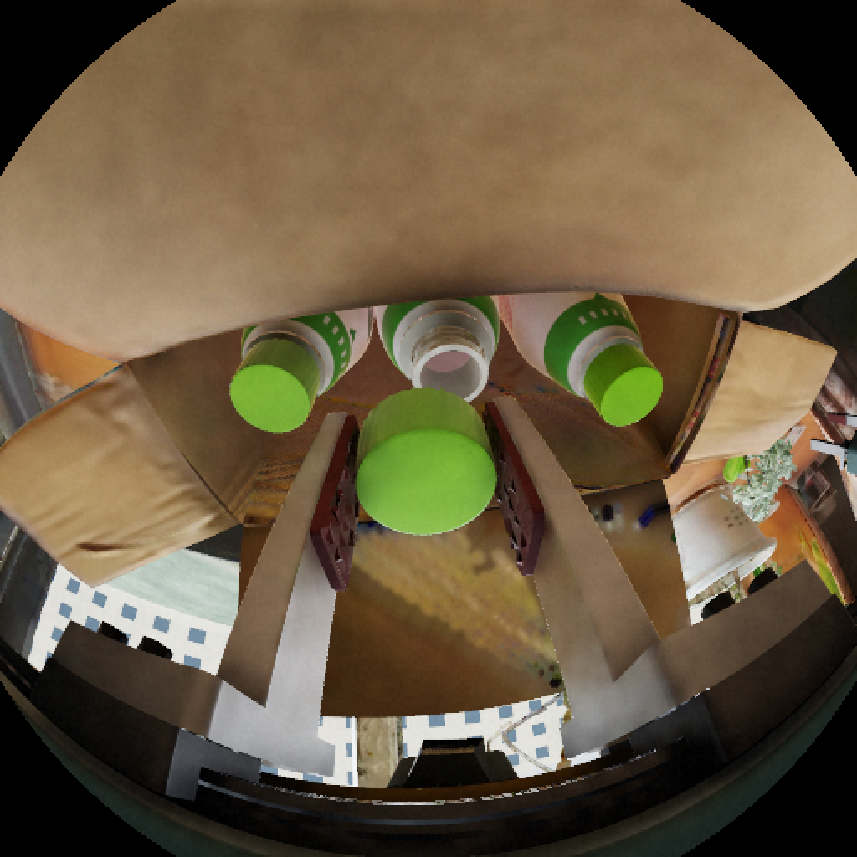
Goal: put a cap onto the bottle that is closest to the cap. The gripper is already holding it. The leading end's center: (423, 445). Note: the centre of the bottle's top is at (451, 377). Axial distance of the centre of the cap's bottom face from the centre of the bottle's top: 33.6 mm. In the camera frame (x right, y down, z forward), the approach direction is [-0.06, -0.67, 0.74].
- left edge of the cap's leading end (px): (360, 454)
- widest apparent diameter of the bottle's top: 74 px
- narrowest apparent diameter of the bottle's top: 61 px
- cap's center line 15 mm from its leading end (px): (426, 485)
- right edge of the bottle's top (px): (488, 372)
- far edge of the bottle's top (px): (454, 406)
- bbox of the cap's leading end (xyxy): [359, 387, 486, 491]
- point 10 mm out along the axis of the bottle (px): (454, 395)
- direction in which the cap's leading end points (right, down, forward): [-0.06, -0.53, 0.84]
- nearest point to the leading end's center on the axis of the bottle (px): (465, 451)
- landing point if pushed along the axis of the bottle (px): (417, 371)
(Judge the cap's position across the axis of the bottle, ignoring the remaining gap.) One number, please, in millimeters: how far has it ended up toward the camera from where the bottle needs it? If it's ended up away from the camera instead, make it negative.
+4 mm
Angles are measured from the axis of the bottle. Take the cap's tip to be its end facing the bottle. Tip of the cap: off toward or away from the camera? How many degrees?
Away, 10°
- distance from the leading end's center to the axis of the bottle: 0.011 m
